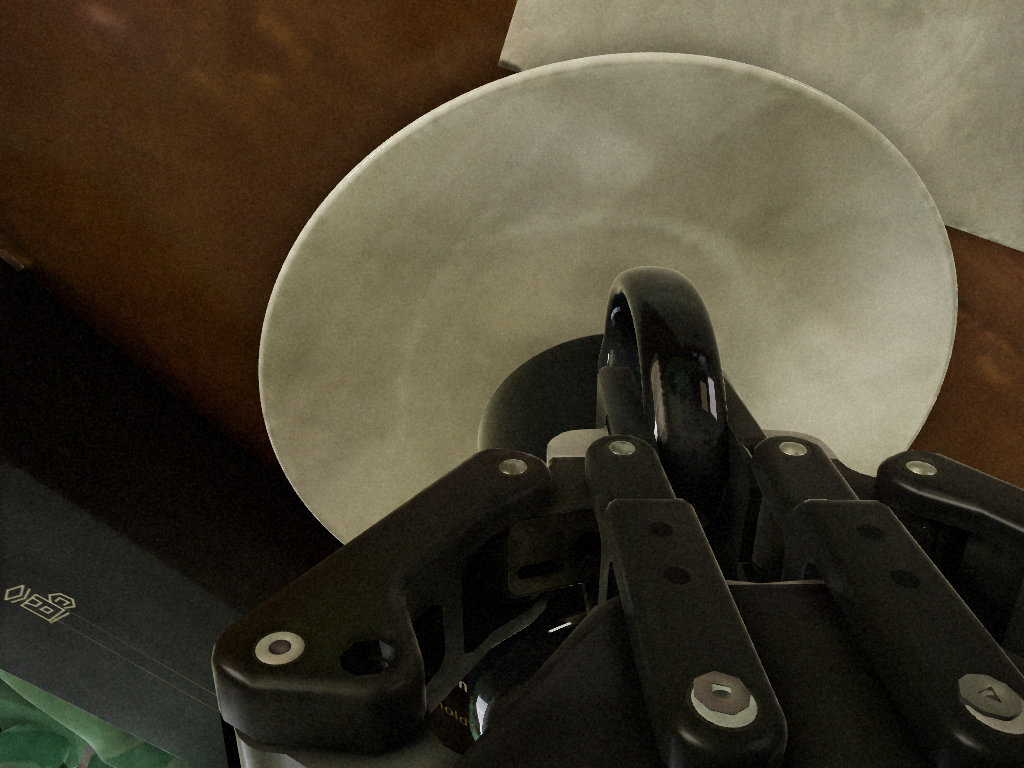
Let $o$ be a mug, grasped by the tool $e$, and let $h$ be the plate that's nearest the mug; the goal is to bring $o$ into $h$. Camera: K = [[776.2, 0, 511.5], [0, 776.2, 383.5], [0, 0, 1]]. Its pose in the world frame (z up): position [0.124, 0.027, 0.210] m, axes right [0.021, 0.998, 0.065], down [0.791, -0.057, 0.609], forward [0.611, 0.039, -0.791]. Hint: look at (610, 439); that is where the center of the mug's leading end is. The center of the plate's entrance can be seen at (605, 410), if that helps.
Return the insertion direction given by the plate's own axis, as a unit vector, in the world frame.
[0.00, 0.00, -1.00]
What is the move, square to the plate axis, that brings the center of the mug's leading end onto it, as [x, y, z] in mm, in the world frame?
[-0.8, 0.6, 0.0]
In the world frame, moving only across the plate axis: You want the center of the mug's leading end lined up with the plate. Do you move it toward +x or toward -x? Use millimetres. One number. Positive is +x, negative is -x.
-0.8
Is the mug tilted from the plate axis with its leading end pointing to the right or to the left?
right
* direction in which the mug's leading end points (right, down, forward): [0.00, -0.61, 0.79]
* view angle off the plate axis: 41°
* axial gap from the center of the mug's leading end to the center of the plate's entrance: 13.1 mm
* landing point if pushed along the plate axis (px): (603, 412)
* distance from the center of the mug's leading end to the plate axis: 1.0 mm
